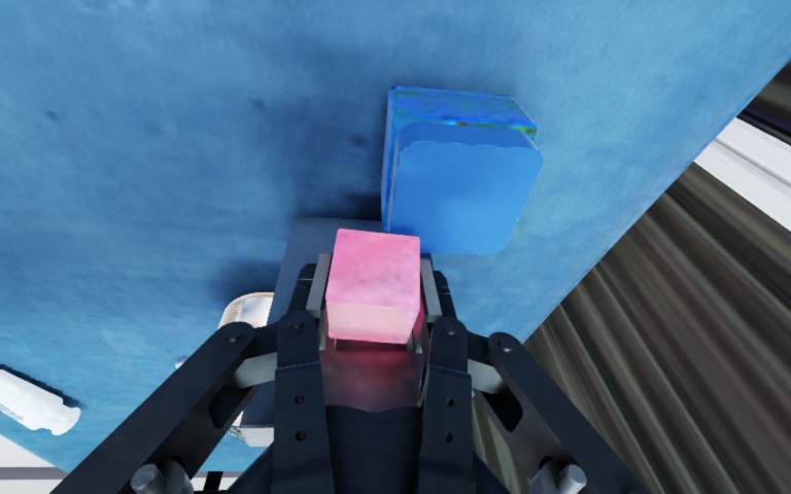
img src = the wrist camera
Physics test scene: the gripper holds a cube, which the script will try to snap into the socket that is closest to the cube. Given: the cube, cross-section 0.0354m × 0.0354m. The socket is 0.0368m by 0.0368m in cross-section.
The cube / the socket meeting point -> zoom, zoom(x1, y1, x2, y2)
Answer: zoom(280, 230, 470, 420)
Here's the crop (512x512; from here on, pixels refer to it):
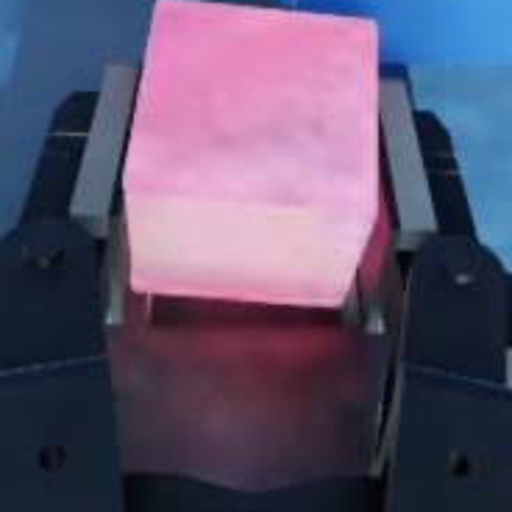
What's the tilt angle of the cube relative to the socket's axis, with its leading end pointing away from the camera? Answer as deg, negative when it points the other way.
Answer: 9.5
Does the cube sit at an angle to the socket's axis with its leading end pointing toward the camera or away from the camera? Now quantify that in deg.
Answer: away, 9.5°
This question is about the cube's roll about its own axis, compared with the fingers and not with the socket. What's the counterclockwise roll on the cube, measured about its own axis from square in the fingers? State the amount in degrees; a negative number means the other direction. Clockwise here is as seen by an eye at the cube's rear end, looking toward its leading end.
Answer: -2.6
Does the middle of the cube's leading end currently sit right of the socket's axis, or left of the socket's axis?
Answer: left
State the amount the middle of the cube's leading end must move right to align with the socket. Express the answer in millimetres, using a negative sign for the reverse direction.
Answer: 2.2
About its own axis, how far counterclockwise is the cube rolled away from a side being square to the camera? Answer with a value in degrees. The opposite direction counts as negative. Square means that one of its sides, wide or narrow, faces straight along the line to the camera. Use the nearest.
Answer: 2.2
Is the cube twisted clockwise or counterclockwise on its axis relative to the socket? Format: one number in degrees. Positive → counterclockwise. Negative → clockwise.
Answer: -4.1
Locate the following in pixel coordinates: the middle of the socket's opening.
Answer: [253, 235]
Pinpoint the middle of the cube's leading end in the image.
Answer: [245, 206]
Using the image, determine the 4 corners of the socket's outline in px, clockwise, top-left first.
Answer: [159, 155], [343, 161], [360, 327], [144, 325]
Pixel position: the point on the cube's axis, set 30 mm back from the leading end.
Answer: [257, 117]
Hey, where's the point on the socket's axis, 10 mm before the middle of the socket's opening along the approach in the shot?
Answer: [258, 203]
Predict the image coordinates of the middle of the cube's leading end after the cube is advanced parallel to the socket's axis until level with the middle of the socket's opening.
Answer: [242, 233]
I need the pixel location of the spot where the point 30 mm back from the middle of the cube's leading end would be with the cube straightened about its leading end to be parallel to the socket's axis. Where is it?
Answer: [258, 91]
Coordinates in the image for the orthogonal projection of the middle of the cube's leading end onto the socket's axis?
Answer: [257, 208]
